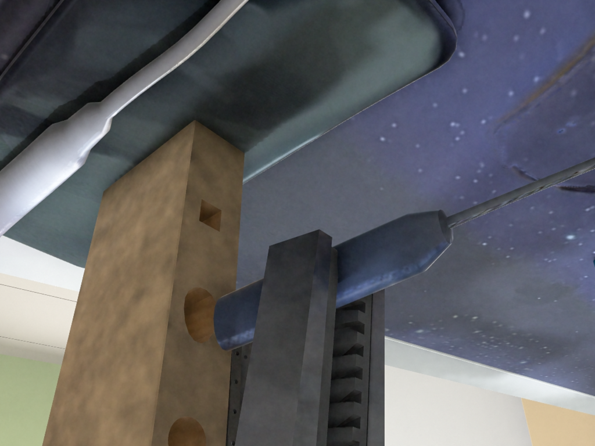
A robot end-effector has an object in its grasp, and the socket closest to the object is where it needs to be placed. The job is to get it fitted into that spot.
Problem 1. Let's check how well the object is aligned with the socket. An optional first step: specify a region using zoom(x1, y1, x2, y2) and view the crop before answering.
zoom(70, 136, 380, 446)
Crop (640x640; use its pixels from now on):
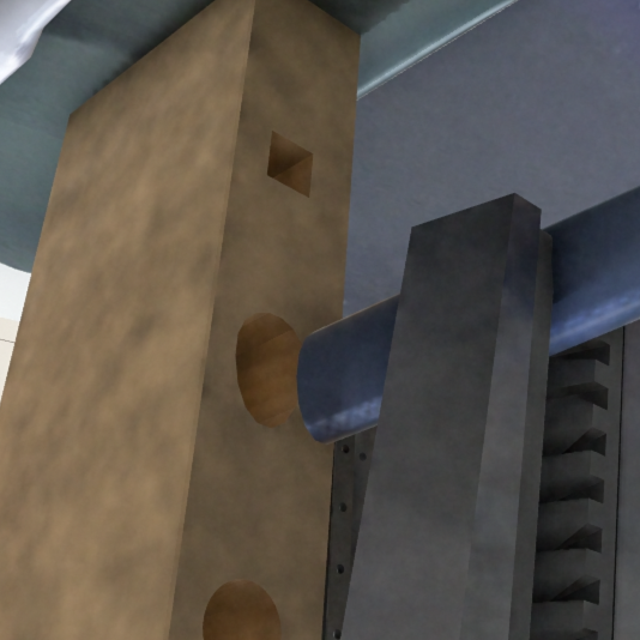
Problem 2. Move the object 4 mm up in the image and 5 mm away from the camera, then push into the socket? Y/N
Yes. It's already straight, so go ahead.
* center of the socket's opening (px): (269, 368)
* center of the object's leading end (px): (321, 388)
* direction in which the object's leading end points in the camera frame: [-0.73, 0.38, 0.56]
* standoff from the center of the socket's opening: 11 mm
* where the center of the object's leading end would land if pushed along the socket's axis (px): (255, 416)
